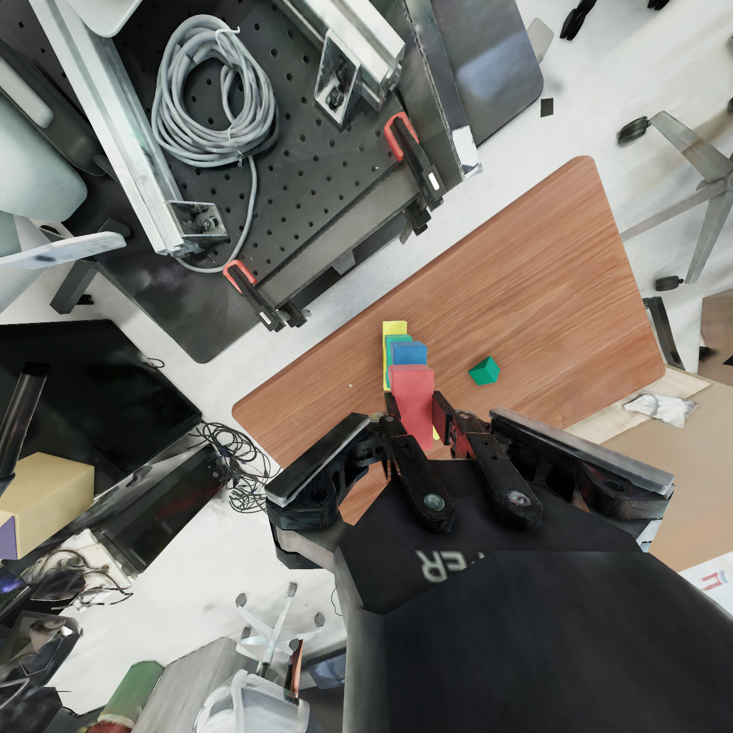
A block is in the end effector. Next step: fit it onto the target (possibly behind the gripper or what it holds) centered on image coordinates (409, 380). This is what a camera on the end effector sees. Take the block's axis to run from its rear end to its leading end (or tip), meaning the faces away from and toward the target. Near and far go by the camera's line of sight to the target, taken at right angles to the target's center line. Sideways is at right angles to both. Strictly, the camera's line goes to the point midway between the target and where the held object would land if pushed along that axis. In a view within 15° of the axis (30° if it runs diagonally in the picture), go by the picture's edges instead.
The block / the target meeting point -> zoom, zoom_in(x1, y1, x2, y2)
zoom_in(340, 320, 480, 460)
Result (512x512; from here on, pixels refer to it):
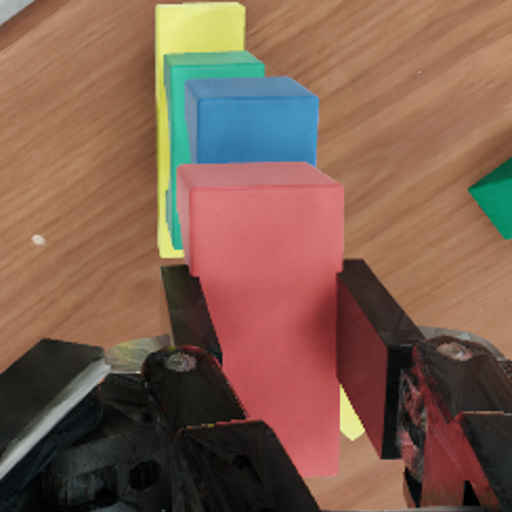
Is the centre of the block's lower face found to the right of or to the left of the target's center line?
left
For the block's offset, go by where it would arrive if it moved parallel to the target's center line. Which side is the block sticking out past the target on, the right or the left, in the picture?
left
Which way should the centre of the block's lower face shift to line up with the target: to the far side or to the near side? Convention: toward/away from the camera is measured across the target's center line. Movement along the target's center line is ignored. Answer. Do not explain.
near side
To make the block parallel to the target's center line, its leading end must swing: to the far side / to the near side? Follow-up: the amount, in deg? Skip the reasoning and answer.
6° to the near side
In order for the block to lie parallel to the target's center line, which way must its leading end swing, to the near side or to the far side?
near side
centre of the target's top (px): (255, 220)
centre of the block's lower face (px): (241, 291)
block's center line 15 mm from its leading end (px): (253, 313)
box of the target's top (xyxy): [194, 95, 321, 334]
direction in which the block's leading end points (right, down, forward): [0.01, -0.16, 0.99]
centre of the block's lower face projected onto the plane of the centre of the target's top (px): (231, 266)
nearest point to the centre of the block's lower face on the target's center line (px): (267, 241)
